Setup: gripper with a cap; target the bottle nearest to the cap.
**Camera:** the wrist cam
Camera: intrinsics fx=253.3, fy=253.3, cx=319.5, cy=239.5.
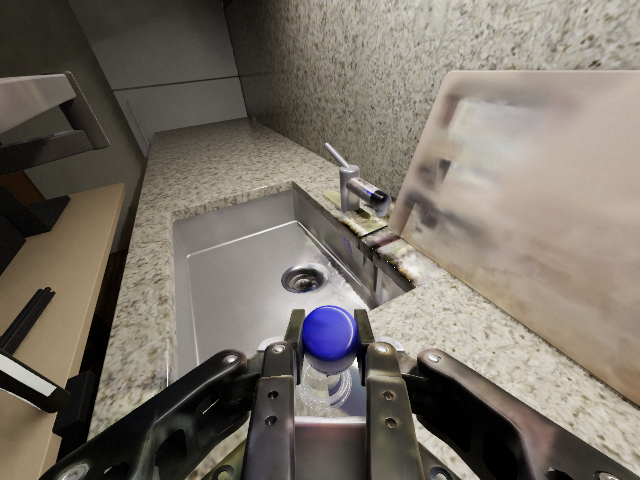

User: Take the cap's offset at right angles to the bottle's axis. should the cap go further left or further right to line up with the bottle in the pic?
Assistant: further left
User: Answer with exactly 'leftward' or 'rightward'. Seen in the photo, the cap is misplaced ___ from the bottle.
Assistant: rightward
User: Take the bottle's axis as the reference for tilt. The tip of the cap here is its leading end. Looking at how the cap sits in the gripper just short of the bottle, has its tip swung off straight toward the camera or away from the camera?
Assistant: Its tip has swung 9.7° away from the camera.
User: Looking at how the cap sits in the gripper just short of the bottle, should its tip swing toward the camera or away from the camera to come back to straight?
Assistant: Its tip should swing 9.7° toward the camera.
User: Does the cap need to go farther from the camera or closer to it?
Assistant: Closer to the camera, by 2 mm.
